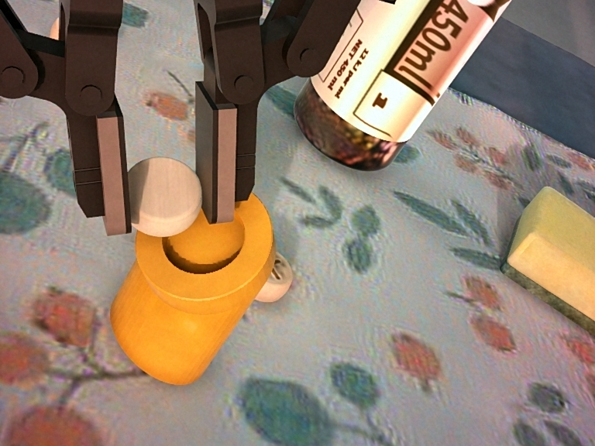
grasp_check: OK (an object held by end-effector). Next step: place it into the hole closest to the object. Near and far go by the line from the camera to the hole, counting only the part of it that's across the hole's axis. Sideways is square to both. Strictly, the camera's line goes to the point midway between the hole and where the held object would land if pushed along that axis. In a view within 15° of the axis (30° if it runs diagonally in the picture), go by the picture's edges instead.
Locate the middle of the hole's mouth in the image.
(203, 236)
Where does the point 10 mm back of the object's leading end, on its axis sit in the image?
(162, 187)
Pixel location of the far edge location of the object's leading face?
(149, 174)
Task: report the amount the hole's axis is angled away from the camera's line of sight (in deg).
30°
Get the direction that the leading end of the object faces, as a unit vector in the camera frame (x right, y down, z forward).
[-0.21, 0.51, 0.84]
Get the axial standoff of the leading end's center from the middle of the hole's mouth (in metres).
0.0056 m
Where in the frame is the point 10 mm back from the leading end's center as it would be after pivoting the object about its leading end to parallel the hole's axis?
(153, 188)
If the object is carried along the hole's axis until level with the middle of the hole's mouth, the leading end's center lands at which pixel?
(164, 214)
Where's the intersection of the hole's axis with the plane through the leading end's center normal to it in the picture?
(200, 227)
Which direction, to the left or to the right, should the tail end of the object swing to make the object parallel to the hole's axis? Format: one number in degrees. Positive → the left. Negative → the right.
15
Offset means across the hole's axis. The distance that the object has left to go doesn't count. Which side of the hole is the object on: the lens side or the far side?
the far side
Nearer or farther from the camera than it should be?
farther
